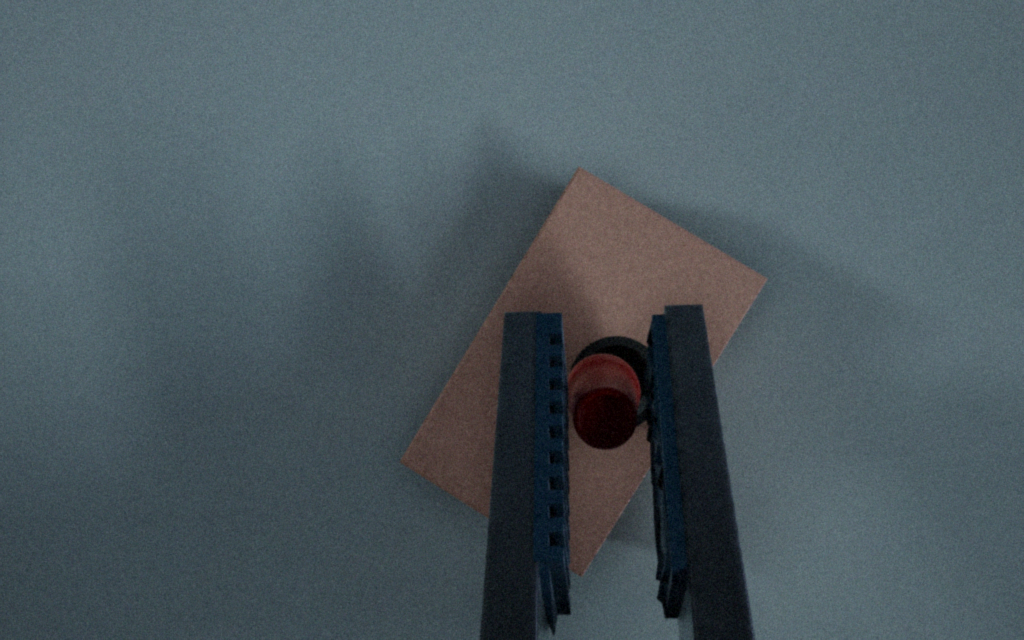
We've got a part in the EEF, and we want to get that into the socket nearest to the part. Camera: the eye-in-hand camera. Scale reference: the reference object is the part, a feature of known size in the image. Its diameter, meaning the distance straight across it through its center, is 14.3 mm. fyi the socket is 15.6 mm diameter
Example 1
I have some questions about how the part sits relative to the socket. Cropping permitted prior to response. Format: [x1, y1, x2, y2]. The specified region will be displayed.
[500, 270, 700, 470]
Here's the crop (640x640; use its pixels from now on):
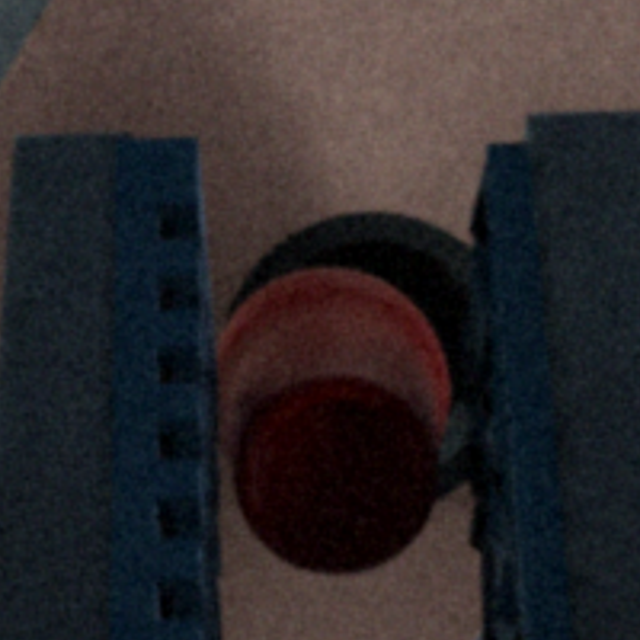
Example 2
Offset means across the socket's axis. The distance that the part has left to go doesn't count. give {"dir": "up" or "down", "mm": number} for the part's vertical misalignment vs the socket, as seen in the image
{"dir": "down", "mm": 0.6}
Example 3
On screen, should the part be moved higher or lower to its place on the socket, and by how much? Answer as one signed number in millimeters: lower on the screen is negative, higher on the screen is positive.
+0.6 mm
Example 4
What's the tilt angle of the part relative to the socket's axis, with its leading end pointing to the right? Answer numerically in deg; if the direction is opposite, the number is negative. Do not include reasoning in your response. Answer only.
1
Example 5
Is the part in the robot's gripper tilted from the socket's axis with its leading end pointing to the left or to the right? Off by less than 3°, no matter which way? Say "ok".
ok
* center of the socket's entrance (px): (371, 363)
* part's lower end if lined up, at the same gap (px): (376, 372)
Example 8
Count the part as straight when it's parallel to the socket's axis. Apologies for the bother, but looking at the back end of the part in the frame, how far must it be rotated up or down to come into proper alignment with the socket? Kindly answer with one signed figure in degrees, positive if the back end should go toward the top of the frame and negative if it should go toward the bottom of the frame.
+4°
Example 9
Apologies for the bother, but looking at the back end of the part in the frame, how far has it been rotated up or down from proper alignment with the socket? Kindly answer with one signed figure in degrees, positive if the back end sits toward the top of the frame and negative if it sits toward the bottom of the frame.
-4°
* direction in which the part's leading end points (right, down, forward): [0.09, -0.07, 0.99]
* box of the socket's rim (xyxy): [248, 240, 495, 485]
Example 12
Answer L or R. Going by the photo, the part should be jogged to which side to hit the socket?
R
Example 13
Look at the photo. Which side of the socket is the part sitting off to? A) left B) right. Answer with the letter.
A
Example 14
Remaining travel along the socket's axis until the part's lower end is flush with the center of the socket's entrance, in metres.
Hard to tell from nearly end-on: about 0.0000 to 0.0180 m. A look from the side would help.
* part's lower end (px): (328, 382)
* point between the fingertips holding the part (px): (331, 264)
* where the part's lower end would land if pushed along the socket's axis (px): (325, 372)
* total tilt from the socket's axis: 4°
